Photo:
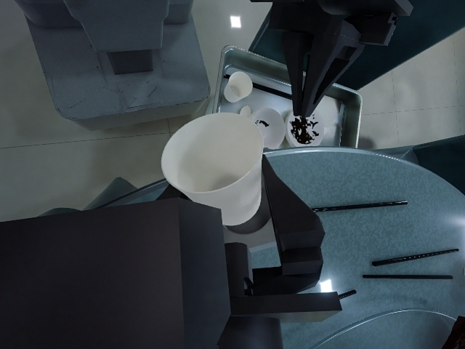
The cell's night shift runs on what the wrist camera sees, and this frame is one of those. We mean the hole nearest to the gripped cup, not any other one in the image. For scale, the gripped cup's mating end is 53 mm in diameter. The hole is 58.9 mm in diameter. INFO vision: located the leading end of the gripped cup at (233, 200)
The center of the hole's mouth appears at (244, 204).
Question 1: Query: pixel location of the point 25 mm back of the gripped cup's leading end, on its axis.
(227, 185)
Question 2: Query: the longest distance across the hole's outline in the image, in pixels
57 px
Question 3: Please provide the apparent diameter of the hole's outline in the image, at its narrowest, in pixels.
55 px
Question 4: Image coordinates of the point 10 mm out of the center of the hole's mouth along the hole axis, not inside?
(242, 201)
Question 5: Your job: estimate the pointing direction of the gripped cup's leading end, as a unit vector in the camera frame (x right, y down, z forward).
[0.21, 0.57, 0.80]
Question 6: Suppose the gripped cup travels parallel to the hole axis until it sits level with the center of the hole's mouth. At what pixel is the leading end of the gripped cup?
(239, 208)
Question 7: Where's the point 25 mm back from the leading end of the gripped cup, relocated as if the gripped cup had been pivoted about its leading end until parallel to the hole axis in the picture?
(226, 190)
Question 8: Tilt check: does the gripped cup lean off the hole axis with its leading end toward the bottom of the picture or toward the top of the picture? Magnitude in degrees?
down, 10°
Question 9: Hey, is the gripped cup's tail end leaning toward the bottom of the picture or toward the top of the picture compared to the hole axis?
up
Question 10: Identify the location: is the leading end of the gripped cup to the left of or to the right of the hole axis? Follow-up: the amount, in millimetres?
left, 5 mm
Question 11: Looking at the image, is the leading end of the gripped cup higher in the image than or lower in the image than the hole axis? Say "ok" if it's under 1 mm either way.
lower
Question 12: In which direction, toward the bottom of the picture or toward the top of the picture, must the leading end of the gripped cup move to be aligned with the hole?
up
